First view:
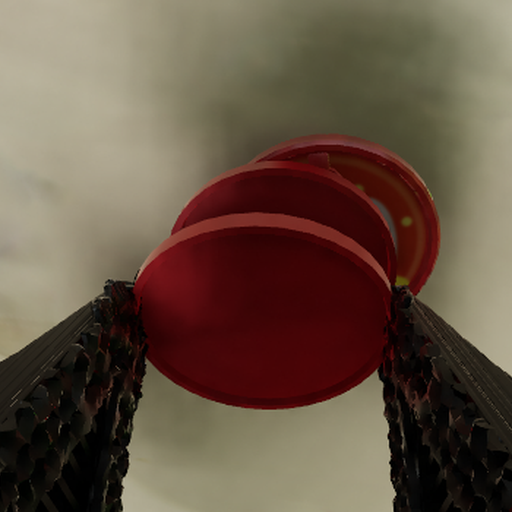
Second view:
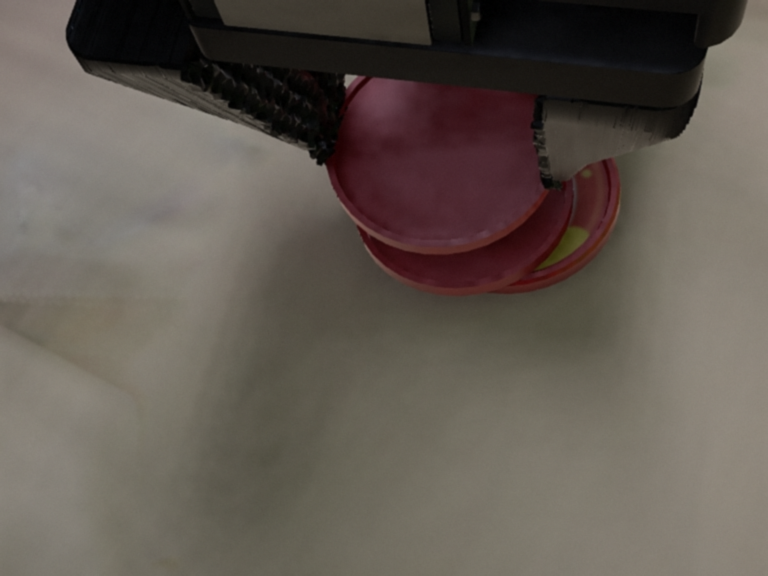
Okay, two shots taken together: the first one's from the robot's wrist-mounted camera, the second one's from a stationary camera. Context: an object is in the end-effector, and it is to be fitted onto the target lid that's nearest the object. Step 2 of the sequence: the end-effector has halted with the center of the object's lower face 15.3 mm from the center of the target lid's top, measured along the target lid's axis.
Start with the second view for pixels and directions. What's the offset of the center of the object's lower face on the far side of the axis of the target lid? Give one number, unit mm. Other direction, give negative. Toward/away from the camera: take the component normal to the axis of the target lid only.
1.1

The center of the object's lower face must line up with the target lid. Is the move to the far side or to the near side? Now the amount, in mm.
Near side, 1.1 mm

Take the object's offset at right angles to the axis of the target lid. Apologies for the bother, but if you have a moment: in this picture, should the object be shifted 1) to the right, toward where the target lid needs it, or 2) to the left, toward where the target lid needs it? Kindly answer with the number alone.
1

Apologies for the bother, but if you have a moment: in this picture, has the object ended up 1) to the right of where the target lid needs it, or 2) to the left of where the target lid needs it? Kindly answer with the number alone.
2

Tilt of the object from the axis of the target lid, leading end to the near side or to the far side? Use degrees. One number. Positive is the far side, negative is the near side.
7

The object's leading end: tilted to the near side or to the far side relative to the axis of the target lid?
Far side
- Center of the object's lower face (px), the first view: (263, 317)
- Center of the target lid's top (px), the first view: (280, 274)
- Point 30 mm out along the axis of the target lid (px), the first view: (267, 373)
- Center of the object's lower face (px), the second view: (442, 149)
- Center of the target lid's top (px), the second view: (461, 190)
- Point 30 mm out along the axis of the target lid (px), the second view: (443, 109)
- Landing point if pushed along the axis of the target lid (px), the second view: (451, 188)
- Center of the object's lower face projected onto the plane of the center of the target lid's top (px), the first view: (270, 272)
